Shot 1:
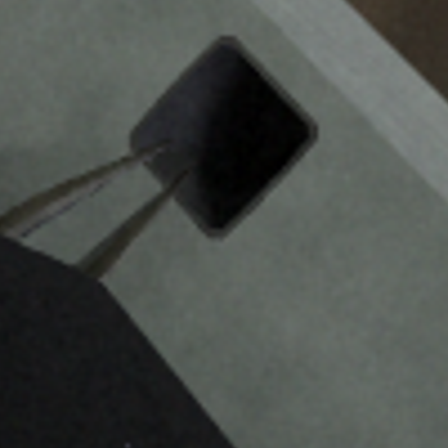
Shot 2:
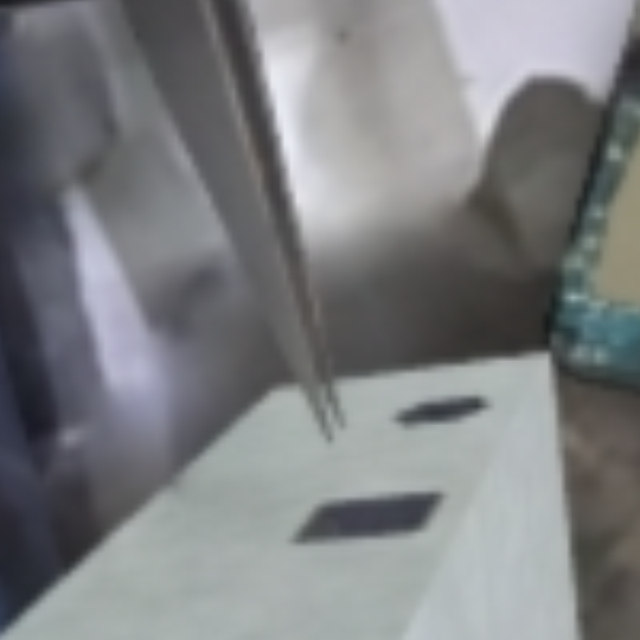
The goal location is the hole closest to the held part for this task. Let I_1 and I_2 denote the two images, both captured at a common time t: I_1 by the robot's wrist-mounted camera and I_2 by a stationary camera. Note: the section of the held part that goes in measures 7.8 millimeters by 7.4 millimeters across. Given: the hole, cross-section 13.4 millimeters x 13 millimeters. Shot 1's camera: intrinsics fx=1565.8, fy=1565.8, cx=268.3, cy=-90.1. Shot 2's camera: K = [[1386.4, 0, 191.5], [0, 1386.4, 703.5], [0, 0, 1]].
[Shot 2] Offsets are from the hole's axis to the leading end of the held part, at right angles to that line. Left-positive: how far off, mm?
2.1 mm

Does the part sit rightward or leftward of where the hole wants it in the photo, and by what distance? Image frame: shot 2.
Leftward, 2.1 mm

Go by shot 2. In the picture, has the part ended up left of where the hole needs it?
Yes

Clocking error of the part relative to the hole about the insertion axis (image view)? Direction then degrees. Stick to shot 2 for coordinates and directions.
CW 12 deg

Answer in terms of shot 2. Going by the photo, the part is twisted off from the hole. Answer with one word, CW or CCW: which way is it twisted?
CW

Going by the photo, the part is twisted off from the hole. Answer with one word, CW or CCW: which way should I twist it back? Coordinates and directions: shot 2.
CCW

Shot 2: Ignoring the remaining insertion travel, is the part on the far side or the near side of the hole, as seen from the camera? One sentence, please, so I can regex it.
It is on the near side.

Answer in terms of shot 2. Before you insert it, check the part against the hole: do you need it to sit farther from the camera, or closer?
Farther

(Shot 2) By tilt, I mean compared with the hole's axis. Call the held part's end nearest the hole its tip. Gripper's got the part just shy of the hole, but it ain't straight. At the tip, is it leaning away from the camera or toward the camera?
Away

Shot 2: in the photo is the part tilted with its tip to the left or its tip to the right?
right

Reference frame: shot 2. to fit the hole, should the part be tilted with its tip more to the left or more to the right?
left
